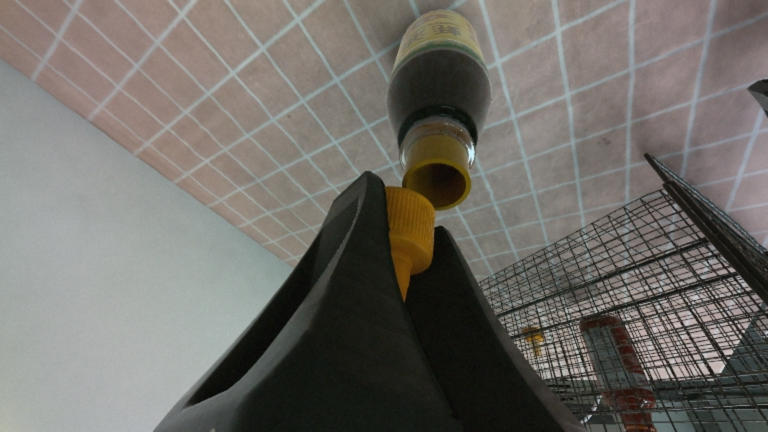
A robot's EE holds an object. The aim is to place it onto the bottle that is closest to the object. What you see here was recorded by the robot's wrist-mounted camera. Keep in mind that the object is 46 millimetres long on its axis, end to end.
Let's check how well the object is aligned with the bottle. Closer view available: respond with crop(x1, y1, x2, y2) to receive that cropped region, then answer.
crop(270, 20, 530, 280)
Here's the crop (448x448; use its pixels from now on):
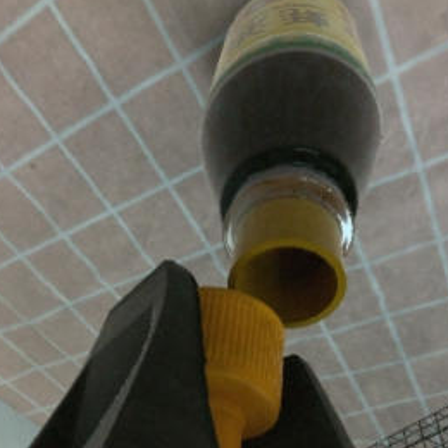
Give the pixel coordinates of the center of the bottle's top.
[285, 287]
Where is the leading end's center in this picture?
[214, 333]
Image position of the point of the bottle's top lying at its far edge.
[279, 328]
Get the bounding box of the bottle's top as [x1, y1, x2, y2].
[227, 239, 346, 328]
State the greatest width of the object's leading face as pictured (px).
140
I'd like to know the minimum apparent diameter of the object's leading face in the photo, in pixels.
86
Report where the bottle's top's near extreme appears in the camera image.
[293, 238]
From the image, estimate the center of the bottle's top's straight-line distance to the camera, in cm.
10.3 cm
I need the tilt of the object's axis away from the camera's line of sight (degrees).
52
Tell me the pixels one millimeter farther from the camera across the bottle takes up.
3.6
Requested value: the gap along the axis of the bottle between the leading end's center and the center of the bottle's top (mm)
6.5
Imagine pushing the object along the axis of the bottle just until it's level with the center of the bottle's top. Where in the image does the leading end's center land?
[217, 313]
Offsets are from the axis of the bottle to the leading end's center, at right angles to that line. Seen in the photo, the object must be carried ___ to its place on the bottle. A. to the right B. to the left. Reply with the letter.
A
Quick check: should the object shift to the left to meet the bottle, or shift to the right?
It should shift to the right.
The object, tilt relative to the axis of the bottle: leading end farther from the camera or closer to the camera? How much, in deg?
6° closer
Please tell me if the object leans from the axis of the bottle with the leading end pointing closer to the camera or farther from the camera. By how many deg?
6° closer
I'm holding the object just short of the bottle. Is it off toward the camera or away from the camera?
It's off away from the camera.
